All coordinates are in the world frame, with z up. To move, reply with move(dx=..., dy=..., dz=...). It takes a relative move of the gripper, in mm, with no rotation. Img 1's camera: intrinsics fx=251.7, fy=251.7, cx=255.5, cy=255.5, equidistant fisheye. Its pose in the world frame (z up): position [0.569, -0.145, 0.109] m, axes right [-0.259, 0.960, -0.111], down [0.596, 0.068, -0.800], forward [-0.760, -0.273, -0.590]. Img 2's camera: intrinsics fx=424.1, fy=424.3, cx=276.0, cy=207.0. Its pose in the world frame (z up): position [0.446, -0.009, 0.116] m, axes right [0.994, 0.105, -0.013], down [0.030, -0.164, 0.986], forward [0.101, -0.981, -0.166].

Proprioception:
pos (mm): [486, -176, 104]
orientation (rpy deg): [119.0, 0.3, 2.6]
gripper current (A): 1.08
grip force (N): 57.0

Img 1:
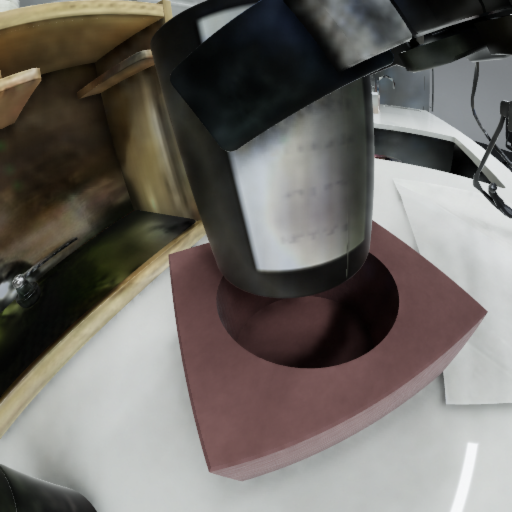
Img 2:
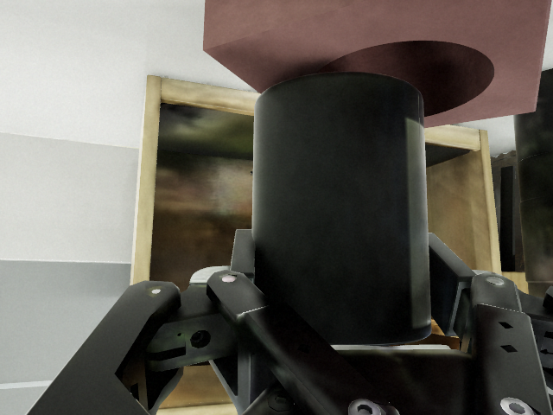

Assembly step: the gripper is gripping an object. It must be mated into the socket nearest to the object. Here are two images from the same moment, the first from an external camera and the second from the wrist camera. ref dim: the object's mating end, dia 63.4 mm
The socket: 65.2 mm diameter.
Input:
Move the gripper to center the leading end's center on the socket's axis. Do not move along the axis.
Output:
move(dx=20, dy=9, dz=0)
